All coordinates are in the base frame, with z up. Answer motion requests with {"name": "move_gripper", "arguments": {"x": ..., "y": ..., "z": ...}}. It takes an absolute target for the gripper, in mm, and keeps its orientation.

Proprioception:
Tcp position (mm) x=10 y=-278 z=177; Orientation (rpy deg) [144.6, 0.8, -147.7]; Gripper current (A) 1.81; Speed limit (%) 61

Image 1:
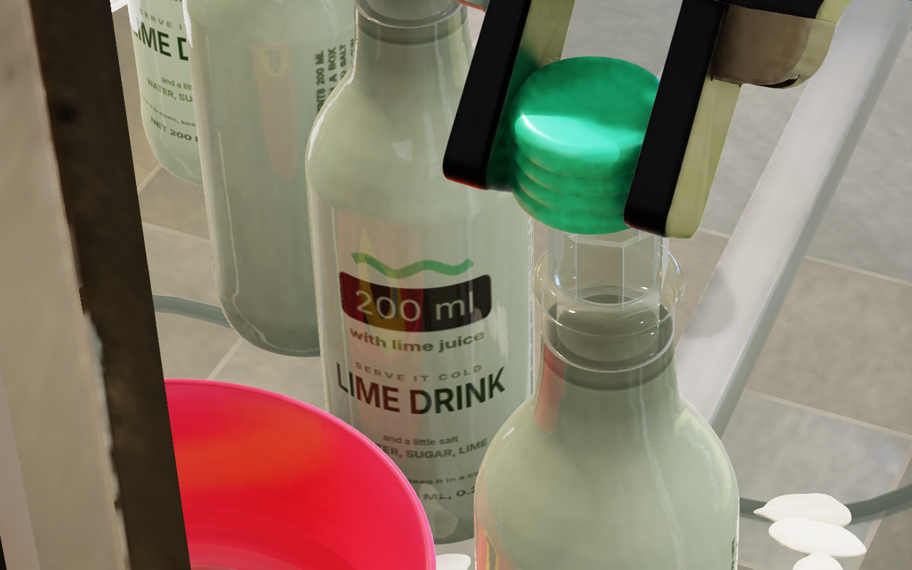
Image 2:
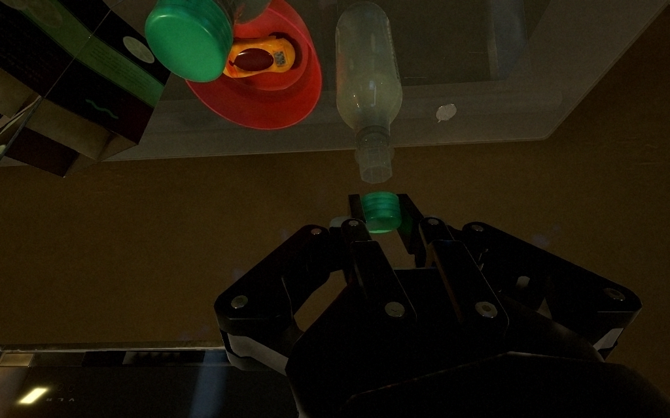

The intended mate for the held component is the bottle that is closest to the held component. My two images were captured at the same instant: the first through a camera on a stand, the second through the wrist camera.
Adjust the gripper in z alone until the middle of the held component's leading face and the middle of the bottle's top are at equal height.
{"name": "move_gripper", "arguments": {"x": 10, "y": -278, "z": 164}}

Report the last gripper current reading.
1.81 A
